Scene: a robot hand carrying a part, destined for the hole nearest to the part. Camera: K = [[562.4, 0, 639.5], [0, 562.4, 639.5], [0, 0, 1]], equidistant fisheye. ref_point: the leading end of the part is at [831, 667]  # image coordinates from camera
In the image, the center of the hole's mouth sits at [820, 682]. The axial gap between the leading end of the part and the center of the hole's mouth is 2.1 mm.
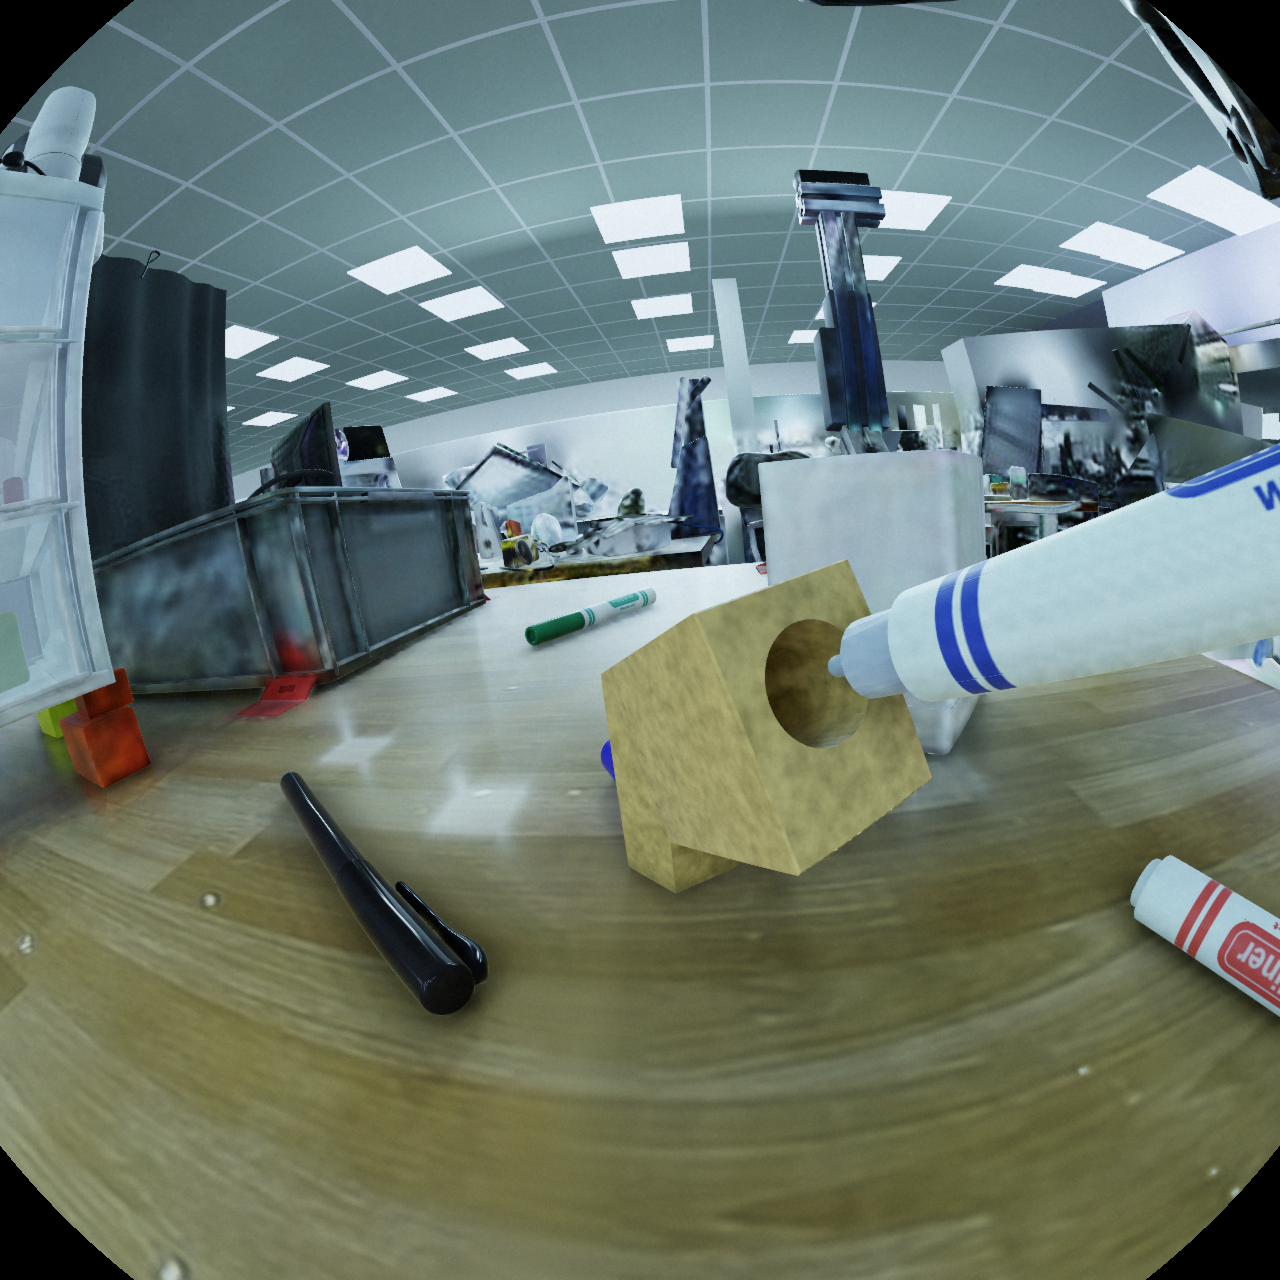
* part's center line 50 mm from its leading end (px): [1175, 573]
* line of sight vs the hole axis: 38°
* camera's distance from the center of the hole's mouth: 8.4 cm
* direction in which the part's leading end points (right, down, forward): [-0.38, 0.20, 0.91]
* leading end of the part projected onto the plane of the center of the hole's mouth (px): [822, 670]
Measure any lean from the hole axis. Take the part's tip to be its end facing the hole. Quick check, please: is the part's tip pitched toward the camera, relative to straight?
Yes
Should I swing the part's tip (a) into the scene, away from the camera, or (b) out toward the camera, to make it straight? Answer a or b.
a
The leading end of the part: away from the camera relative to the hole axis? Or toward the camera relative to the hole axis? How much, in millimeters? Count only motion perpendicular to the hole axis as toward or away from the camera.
away, 1 mm
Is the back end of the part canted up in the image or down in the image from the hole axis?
down
